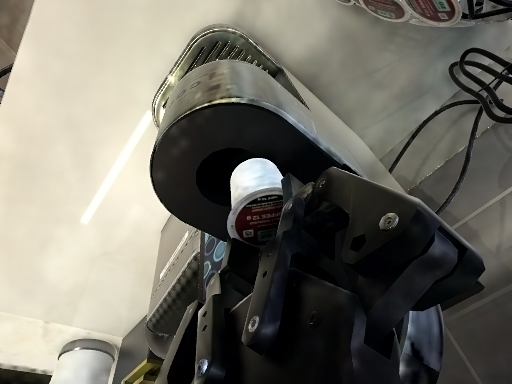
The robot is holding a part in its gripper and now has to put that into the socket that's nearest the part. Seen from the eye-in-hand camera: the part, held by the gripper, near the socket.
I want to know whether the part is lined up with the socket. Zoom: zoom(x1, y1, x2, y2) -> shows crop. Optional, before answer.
zoom(160, 70, 340, 250)
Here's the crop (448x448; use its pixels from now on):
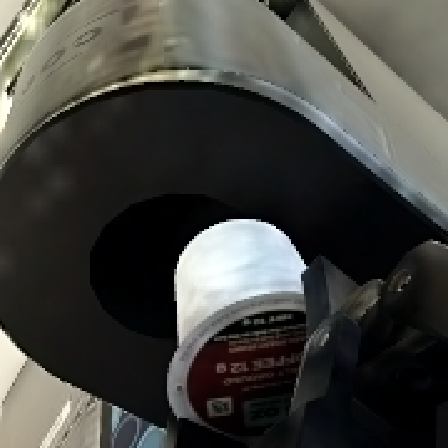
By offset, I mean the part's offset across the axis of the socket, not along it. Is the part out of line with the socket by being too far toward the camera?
Yes
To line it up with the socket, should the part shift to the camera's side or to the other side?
the other side
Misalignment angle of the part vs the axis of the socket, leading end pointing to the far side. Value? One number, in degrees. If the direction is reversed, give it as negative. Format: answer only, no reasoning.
-1
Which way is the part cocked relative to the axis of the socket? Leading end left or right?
Left
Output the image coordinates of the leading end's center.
(235, 269)
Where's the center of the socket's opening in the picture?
(179, 271)
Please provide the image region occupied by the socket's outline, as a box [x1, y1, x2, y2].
[89, 193, 268, 339]
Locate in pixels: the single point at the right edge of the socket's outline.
(269, 258)
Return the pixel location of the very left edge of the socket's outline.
(89, 284)
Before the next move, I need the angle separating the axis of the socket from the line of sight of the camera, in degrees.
36
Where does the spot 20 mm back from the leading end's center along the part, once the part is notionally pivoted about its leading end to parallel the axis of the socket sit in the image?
(244, 313)
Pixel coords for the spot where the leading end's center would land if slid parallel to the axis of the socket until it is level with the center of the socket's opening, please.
(230, 242)
